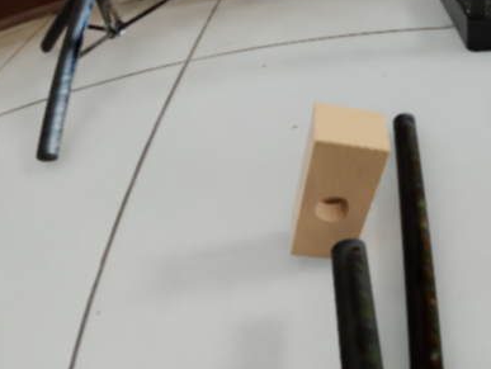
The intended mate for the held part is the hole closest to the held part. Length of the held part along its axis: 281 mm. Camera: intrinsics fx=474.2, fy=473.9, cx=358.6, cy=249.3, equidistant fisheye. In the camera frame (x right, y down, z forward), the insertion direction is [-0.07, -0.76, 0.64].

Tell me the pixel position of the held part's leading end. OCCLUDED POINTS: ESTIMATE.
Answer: (348, 249)
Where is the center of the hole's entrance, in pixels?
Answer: (332, 209)
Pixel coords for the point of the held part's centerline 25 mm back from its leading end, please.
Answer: (353, 289)
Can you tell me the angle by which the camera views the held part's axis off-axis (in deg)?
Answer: 49 deg
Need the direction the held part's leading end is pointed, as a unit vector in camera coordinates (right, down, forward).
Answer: [-0.10, -0.75, 0.66]
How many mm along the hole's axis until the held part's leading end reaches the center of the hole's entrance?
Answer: 28 mm
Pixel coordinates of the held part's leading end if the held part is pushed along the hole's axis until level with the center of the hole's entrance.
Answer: (345, 211)
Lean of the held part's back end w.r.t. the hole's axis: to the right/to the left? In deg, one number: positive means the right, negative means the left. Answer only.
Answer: 1
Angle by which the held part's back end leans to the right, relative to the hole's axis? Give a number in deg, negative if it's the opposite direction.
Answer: 1
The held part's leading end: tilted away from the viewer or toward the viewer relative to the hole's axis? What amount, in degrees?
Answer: away, 1 deg
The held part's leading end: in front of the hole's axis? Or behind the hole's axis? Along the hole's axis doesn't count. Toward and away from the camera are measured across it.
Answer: behind
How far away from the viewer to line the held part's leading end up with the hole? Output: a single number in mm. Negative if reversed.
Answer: -2
